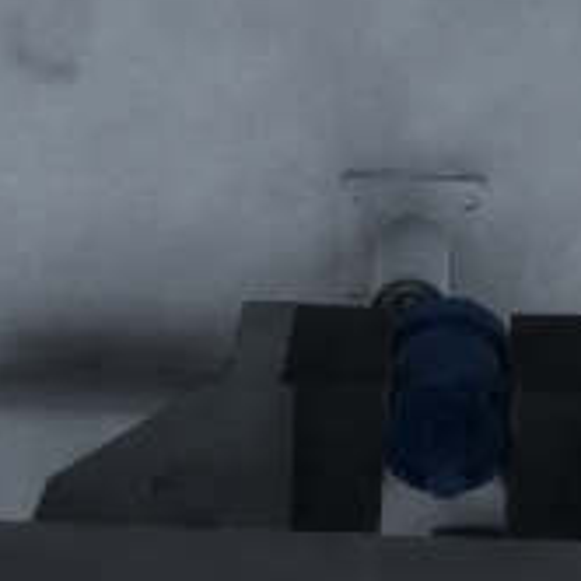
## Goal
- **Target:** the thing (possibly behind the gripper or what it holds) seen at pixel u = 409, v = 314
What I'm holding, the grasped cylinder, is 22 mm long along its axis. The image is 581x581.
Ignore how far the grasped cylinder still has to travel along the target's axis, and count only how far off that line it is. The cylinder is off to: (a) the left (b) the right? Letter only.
b
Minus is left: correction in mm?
-3.9 mm
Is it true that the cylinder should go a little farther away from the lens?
No
